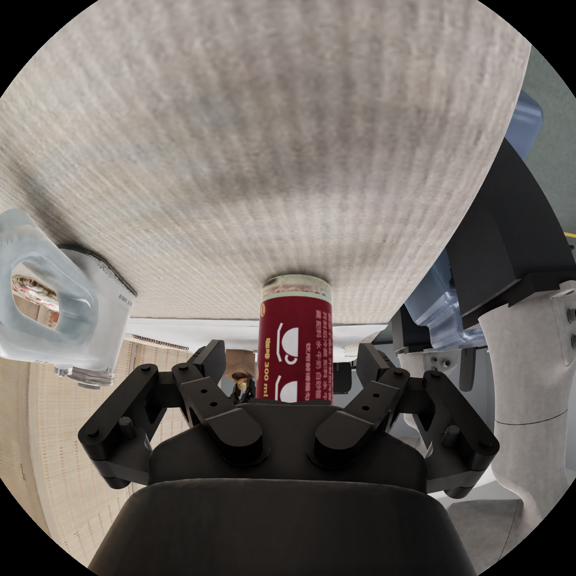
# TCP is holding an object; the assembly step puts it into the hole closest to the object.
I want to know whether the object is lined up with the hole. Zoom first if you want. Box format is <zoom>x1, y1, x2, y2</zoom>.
<zoom>200, 320, 300, 420</zoom>
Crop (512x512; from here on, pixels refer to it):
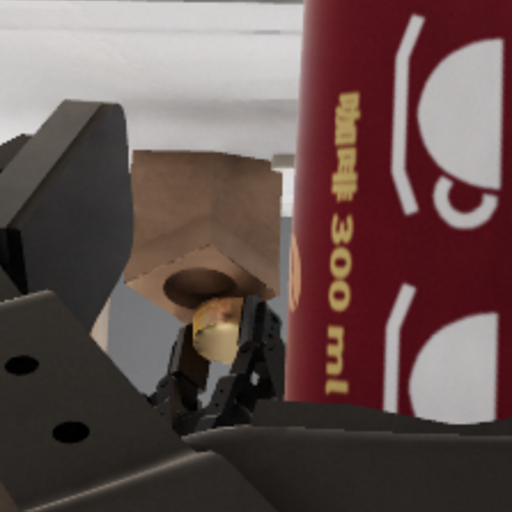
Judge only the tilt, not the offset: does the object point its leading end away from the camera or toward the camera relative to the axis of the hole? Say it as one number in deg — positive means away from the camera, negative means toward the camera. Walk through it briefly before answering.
If it were straight, the object would be seen about 57° from end-on
It's seen about 54° from end-on
Its rear end leans 57 - 54 = 3° toward the camera, so its leading end points away from the camera
Final answer: +3
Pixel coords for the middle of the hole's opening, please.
[200, 289]
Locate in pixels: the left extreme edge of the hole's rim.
[163, 288]
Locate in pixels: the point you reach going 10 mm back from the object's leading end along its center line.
[229, 332]
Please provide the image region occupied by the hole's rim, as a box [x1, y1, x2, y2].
[163, 268, 238, 310]
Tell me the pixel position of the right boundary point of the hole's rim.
[238, 290]
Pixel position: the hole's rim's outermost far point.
[201, 310]
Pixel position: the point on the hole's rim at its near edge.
[200, 268]
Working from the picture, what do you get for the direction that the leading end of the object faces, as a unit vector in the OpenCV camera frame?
[-0.12, -0.52, 0.84]
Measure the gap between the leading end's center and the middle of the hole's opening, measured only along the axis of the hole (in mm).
5.5 mm
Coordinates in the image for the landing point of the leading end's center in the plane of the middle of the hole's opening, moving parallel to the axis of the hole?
[229, 309]
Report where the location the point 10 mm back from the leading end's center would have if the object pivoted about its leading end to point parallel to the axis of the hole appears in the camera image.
[229, 332]
